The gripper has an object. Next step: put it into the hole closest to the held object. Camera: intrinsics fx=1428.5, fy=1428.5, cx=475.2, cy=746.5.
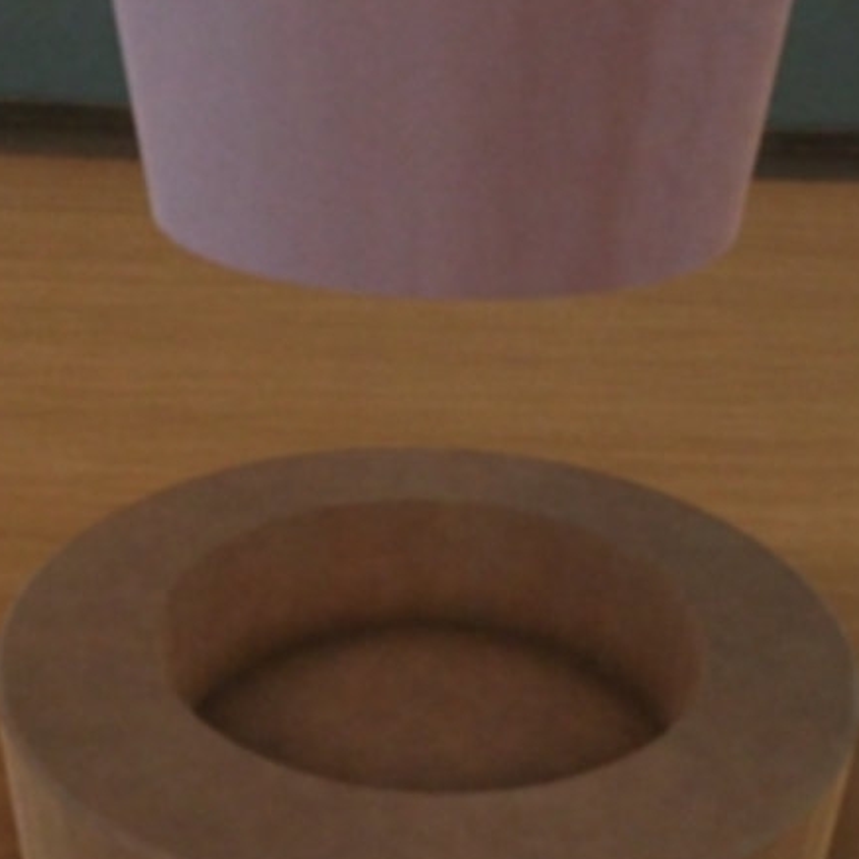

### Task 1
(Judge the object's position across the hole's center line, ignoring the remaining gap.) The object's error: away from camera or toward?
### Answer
Away from the camera.
